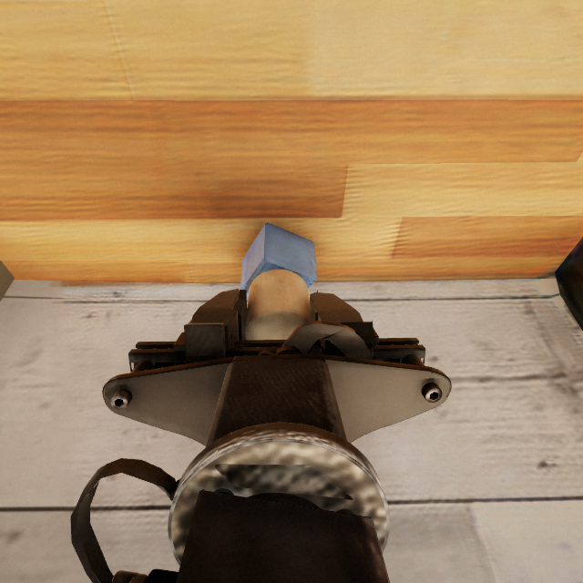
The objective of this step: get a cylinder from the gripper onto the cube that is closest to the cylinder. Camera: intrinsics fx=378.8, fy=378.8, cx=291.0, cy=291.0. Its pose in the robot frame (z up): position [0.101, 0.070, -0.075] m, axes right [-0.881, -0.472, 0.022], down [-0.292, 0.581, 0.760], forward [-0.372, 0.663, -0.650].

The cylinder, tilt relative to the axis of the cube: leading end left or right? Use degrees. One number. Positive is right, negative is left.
0
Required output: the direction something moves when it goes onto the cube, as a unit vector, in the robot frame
[0.00, 0.00, -1.00]
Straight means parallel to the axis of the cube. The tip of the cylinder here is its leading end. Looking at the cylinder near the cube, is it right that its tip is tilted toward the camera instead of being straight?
No
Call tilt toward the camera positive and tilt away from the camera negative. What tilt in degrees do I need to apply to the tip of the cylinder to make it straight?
+12°
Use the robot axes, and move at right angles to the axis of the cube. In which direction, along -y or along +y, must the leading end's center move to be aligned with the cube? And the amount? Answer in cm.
+y, 0.4 cm
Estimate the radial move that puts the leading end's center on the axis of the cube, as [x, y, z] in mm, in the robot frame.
[-1.9, 4.4, 0.0]
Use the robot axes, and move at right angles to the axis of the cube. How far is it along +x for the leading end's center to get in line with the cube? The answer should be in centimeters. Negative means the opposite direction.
-0.2
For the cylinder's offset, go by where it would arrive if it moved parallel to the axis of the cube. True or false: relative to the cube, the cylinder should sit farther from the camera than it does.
True
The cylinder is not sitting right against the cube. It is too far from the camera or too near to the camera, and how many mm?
Too near to the camera, by 5 mm.
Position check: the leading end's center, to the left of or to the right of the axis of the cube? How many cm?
0.0 cm
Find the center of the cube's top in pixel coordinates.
(278, 288)
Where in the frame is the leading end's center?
(278, 292)
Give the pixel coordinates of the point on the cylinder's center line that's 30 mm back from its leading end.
(279, 336)
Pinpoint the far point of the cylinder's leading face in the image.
(278, 314)
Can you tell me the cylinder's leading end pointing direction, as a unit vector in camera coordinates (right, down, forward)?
[-0.03, -0.61, 0.79]
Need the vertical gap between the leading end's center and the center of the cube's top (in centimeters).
0.7 cm
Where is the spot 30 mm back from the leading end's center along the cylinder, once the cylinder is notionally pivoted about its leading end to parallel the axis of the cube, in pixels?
(278, 345)
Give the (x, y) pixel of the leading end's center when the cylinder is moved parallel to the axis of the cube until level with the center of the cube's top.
(278, 281)
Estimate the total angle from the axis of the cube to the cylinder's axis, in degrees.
12°
